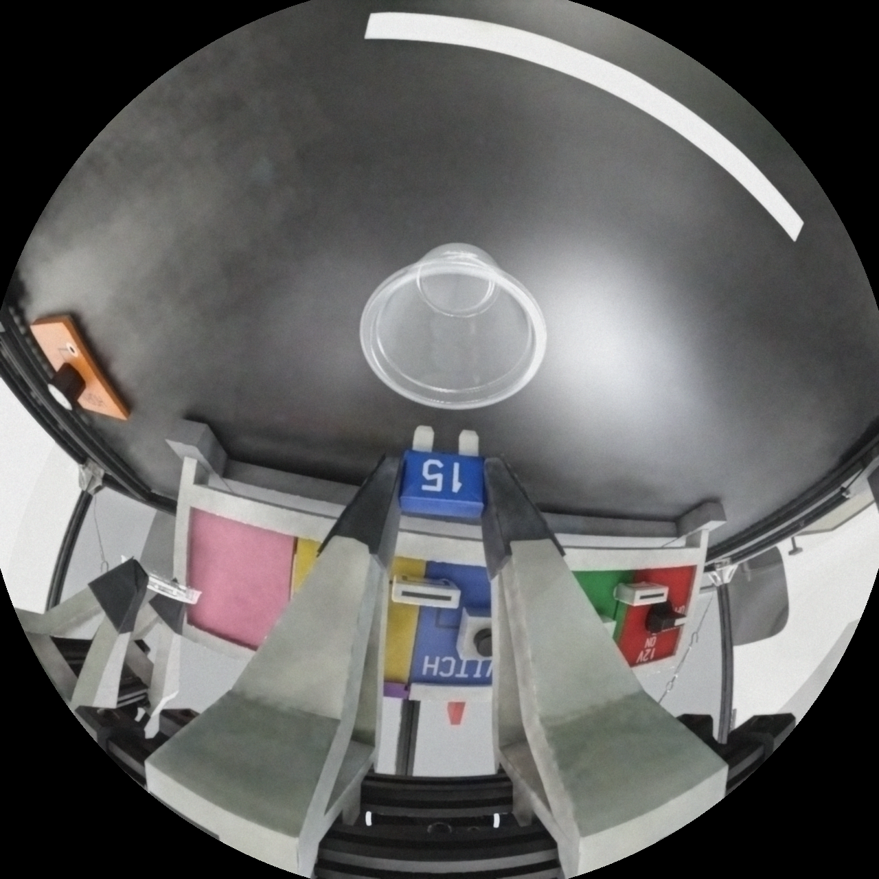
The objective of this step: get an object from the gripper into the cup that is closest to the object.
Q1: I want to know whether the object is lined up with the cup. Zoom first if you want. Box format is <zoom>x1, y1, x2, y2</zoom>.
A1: <zoom>330, 220, 730, 620</zoom>
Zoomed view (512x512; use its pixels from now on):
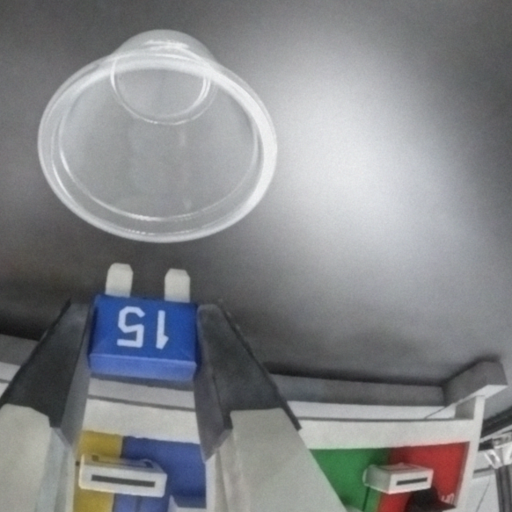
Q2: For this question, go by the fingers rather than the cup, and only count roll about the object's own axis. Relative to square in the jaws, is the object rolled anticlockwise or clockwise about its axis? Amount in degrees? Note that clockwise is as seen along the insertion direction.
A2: clockwise, 3°
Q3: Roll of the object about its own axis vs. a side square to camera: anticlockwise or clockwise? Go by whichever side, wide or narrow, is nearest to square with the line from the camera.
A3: clockwise
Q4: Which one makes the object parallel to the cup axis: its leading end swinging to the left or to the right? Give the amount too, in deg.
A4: 0°
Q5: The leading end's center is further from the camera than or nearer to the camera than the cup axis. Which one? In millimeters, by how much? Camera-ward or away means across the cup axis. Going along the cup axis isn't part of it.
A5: further, 23 mm
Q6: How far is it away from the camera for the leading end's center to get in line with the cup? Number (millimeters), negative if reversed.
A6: -23
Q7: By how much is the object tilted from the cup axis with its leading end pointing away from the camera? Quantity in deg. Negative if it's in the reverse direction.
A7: 0
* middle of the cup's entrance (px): (156, 164)
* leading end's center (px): (149, 266)
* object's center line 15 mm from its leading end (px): (144, 328)
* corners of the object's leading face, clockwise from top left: (112, 261), (187, 268), (186, 272), (112, 265)
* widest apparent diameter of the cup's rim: 208 px
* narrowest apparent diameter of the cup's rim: 163 px
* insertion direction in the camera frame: [0.08, -0.81, 0.58]
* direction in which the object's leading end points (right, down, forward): [0.08, -0.81, 0.58]
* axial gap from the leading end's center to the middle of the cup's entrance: 5 mm
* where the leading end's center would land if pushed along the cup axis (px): (151, 248)
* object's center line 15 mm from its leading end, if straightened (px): (144, 328)
